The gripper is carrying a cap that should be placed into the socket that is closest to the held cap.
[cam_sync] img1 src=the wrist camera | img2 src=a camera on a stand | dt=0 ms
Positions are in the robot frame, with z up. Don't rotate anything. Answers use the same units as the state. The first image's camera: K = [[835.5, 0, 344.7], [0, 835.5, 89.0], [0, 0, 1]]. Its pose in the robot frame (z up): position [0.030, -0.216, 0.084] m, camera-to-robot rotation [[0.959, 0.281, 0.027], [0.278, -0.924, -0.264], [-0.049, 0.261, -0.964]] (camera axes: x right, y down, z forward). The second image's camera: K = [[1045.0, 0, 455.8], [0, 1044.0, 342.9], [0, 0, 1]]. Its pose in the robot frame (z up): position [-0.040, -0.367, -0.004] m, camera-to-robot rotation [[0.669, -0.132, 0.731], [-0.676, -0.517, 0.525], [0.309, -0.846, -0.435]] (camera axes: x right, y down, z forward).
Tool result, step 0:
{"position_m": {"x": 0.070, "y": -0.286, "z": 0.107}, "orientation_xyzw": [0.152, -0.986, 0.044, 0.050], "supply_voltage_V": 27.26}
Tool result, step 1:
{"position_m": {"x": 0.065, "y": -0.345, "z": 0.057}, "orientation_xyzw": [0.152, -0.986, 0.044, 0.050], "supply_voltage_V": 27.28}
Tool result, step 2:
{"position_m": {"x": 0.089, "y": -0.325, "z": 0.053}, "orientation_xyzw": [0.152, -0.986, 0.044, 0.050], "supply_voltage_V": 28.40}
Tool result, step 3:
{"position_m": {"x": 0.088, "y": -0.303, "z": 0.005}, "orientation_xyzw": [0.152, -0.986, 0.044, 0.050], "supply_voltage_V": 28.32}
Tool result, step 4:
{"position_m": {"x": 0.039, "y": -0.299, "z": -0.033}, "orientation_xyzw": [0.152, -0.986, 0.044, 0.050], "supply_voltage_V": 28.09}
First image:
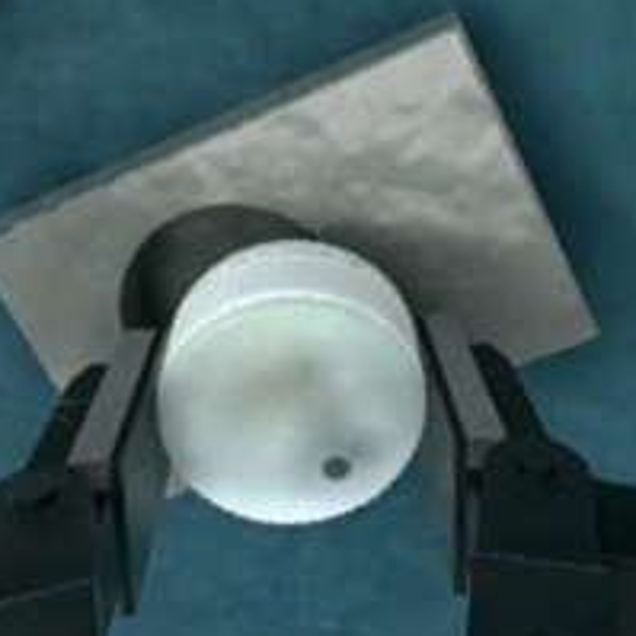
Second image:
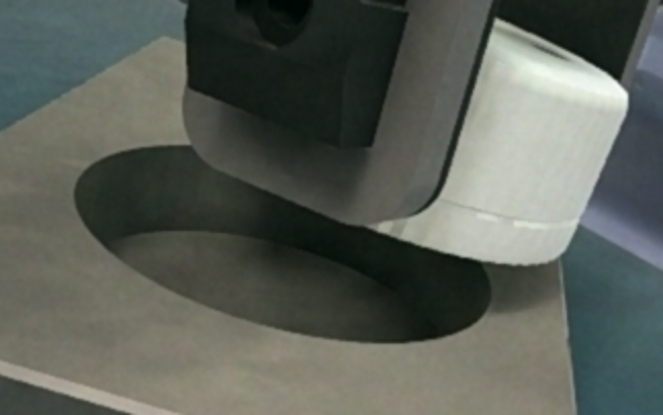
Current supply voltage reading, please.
28.09 V

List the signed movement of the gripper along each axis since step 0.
{"x": -0.031, "y": -0.013, "z": -0.140}

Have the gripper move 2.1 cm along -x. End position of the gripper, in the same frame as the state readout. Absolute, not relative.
{"x": 0.018, "y": -0.299, "z": -0.033}

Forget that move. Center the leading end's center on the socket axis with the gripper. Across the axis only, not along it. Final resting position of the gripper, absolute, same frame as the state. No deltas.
{"x": 0.028, "y": -0.299, "z": -0.033}
